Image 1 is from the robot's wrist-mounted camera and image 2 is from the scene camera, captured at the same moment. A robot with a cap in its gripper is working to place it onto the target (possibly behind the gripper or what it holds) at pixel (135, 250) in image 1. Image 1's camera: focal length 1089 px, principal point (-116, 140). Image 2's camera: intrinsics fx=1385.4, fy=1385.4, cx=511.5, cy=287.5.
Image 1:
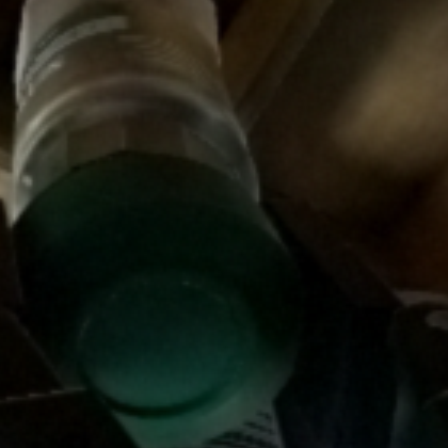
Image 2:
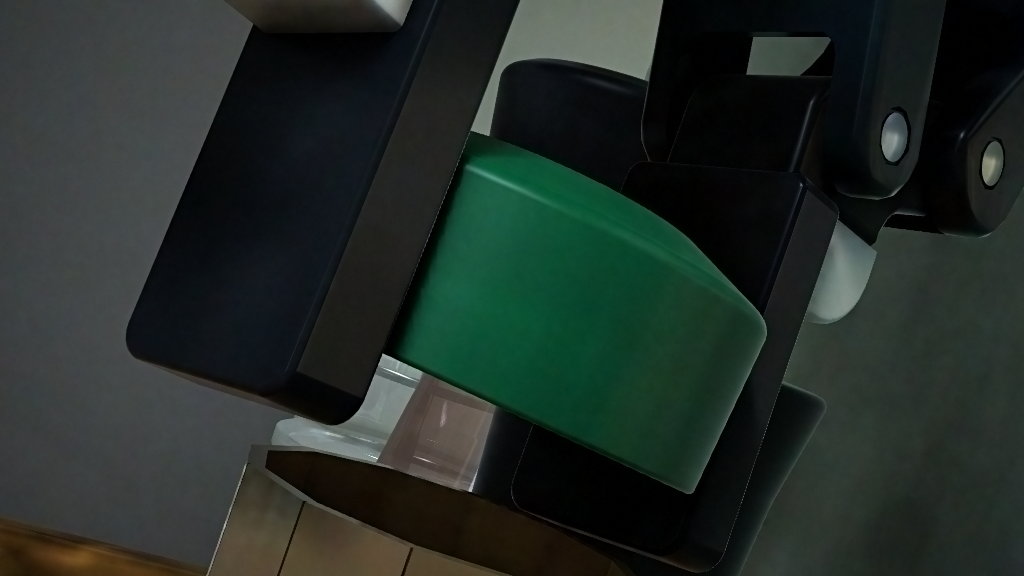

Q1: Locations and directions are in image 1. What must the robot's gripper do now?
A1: Tilt the cap's tail end 7 deg left, pivoting on its leading end. Shift the cap 2.0 mm away from the camera. Then push it straight on.
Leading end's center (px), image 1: (135, 274)
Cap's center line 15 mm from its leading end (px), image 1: (154, 335)
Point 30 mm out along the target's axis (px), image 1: (147, 367)
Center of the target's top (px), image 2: (448, 516)
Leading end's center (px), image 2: (467, 392)
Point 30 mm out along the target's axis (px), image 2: (566, 175)
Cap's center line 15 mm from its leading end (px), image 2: (542, 231)
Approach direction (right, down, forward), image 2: [-0.33, 0.94, 0.00]
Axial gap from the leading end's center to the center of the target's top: 10.2 mm
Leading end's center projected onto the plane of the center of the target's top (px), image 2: (427, 507)
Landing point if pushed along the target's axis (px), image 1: (131, 239)
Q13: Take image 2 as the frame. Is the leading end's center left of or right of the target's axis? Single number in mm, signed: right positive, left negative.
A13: -1.8
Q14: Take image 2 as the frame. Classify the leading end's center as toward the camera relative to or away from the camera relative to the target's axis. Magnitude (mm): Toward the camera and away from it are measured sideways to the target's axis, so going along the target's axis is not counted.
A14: Away, 0.9 mm
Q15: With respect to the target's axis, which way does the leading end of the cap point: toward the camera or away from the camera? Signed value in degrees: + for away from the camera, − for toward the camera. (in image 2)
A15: -4
